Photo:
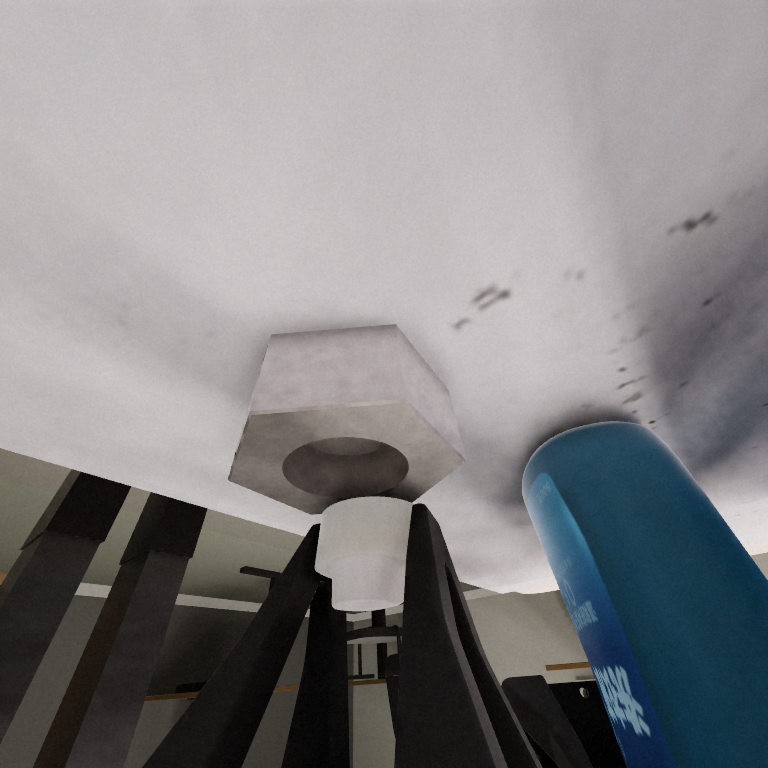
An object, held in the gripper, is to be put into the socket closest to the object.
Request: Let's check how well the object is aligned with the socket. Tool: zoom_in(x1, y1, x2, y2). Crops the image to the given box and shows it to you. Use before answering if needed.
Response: zoom_in(220, 390, 490, 660)
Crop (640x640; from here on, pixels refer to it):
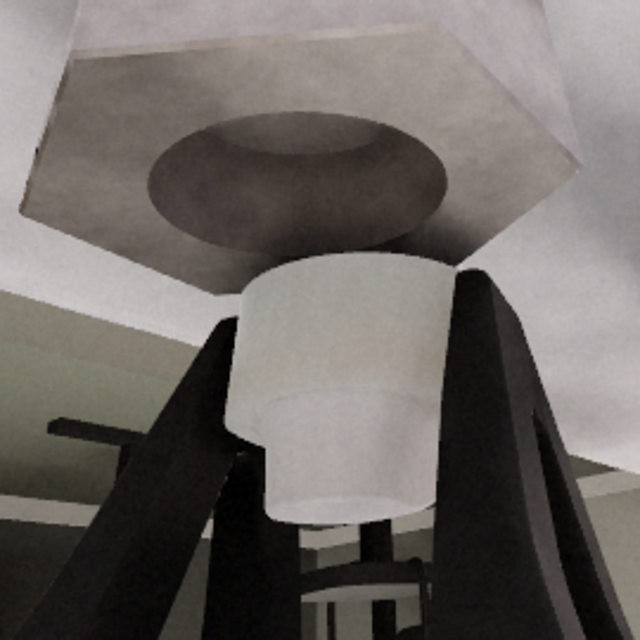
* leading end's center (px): (364, 304)
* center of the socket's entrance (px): (300, 193)
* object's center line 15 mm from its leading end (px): (363, 434)
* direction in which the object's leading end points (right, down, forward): [-0.02, -0.73, 0.68]
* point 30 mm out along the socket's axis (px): (293, 510)
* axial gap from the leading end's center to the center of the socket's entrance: 4.7 mm
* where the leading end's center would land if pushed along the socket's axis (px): (362, 268)
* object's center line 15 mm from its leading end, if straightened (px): (368, 434)
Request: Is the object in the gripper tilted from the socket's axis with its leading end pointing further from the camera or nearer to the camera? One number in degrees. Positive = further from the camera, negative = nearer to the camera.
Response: 0
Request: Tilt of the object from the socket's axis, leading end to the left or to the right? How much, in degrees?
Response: 2° right
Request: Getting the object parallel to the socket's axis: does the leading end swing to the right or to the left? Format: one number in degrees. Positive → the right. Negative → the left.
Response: -2
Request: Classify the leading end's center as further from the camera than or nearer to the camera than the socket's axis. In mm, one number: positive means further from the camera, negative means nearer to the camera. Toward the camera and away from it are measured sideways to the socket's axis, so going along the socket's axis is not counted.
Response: +21.4
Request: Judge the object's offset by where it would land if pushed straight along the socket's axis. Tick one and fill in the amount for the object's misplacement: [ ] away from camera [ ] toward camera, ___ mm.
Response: Away from camera, 21.4 mm
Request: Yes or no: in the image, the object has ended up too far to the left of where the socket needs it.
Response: No
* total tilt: 2°
